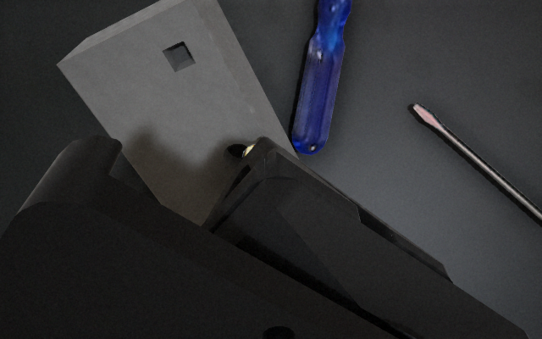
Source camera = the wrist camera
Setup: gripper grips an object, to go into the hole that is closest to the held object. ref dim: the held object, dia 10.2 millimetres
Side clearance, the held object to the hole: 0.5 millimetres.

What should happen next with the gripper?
Tilt the object's back end 8° to the left and 6° away from the viewer, pivoting on its leading end. Move the object 5.9 mm to the left and 2.8 mm away from the viewer. Then slide it straight in.

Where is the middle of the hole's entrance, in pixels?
(238, 157)

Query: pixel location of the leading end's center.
(256, 154)

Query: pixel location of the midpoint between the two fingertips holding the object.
(260, 155)

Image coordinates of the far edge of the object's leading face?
(254, 167)

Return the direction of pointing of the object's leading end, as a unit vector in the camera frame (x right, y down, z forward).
[-0.10, -0.50, 0.86]

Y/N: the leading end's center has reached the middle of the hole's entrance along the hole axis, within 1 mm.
Yes

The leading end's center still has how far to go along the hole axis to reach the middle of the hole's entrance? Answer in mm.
0.6 mm

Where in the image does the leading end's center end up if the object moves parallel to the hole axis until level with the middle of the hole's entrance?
(256, 153)

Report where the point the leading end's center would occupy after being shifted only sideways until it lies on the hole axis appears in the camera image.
(238, 158)
